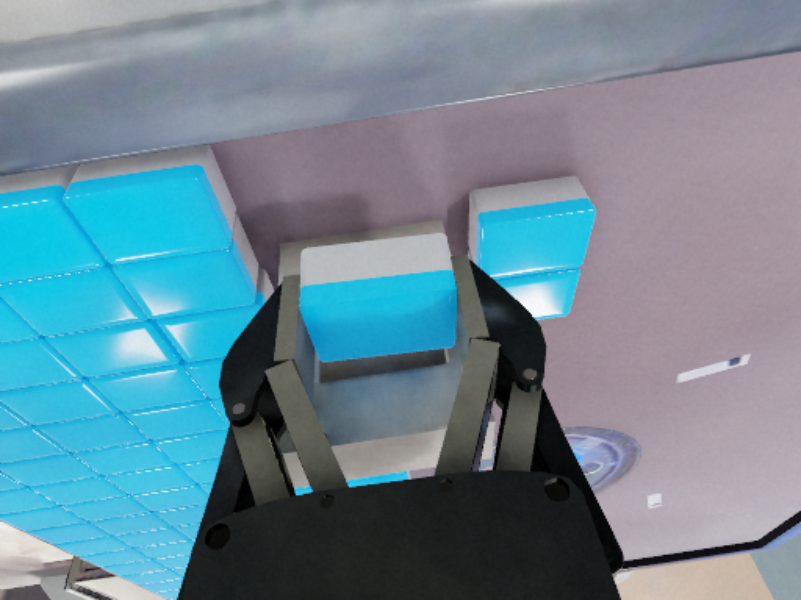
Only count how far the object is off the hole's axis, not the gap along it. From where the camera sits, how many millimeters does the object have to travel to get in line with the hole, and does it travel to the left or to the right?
4.0 mm, to the left

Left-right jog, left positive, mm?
4.0 mm

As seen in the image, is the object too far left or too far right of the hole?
Too far right

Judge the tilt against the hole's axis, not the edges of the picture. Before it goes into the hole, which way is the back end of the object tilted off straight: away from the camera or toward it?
The back end is tilted 4° toward the camera.

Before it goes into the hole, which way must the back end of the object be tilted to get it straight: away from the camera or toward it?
The back end must be tilted 4° away from the camera.

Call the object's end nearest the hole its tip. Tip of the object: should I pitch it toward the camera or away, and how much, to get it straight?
Toward, 4°

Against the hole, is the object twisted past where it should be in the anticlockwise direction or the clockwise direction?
clockwise

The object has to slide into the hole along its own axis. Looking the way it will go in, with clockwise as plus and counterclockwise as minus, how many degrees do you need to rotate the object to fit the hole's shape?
-2°

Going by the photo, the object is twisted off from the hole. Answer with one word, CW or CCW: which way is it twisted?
CW
